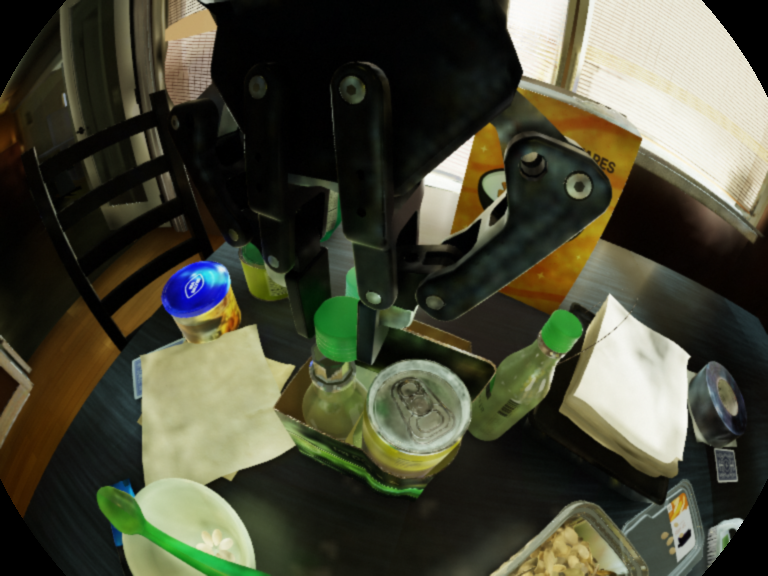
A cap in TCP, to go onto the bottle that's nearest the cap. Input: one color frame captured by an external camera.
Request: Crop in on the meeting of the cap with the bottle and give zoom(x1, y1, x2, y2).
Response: zoom(290, 260, 420, 390)
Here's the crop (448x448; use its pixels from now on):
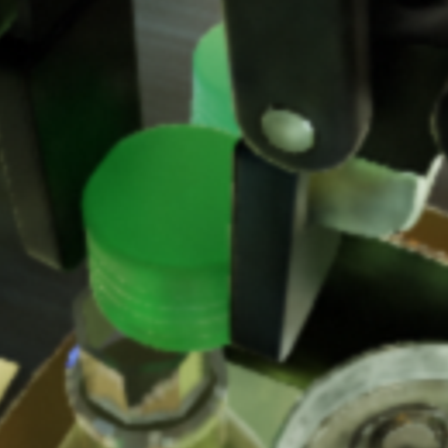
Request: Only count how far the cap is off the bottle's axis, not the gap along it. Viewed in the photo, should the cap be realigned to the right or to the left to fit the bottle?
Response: Left
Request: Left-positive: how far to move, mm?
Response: 6.9 mm
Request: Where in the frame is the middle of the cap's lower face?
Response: (187, 279)
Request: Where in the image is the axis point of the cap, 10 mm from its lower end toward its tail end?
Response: (185, 233)
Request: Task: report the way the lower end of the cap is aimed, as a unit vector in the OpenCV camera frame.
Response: [-0.08, 0.73, 0.68]
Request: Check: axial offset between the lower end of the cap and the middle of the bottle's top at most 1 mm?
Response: No
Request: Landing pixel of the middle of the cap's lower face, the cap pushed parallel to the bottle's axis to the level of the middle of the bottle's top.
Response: (188, 318)
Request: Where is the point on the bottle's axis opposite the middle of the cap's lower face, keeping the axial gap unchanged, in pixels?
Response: (136, 276)
